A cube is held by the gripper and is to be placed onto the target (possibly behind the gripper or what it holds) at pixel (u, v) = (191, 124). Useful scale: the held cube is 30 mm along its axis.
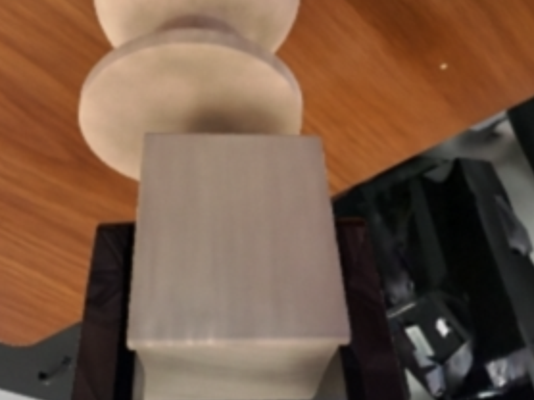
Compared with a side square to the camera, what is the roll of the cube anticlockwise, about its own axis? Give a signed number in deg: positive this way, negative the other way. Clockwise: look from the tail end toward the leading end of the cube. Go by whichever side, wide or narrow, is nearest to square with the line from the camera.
-5
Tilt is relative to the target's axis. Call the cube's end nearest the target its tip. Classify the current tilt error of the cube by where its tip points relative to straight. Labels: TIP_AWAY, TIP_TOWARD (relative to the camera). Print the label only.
TIP_TOWARD
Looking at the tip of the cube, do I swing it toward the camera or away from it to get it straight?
Away
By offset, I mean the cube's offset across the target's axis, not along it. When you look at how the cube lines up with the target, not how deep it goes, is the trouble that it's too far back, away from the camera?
Yes
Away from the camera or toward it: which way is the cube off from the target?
away
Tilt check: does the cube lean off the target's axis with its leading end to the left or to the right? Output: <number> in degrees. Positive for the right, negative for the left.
0
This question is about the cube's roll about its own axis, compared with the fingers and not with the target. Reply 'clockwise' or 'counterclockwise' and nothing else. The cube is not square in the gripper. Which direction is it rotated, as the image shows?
clockwise
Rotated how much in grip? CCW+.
-3°
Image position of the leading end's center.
(226, 176)
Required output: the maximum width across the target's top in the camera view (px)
225 px
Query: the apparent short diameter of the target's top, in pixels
146 px
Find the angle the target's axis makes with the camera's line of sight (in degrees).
51°
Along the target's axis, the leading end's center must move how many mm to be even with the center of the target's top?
9 mm
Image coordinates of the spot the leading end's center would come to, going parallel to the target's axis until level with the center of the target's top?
(225, 132)
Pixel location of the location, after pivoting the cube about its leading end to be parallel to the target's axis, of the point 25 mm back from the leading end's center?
(226, 331)
